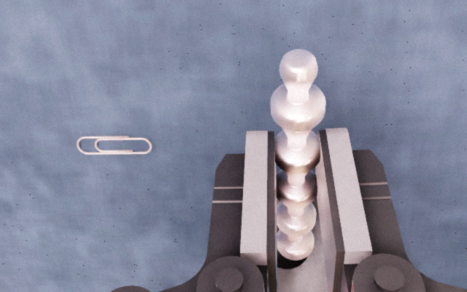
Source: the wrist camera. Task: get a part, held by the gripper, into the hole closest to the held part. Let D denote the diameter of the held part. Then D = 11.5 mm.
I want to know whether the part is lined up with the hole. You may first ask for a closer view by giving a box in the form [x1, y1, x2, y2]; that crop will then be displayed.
[230, 140, 360, 270]
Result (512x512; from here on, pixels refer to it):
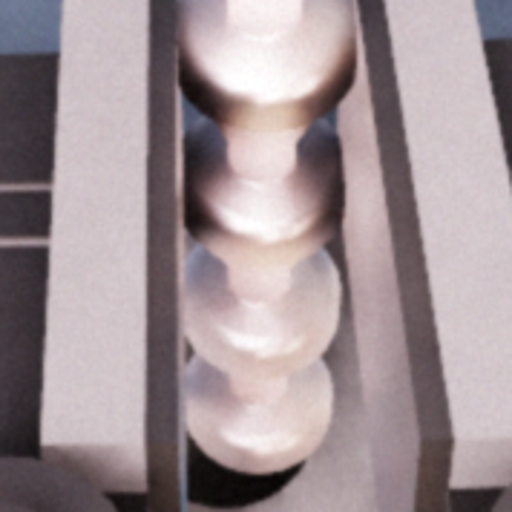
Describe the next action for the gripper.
Tilt the part's rear end 4 degrees to the left and 8 degrees toward the viewer, pivoting on its leading end. Shift the part 3 mm to the left. Then guide it straight in.
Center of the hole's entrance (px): (224, 418)
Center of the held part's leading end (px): (256, 409)
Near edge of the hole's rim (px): (238, 508)
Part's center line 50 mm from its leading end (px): (263, 33)
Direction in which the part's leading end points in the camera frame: [0.08, 0.59, 0.80]
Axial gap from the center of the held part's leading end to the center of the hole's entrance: 2 mm
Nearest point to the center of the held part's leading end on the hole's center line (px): (222, 409)
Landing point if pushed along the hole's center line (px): (258, 418)
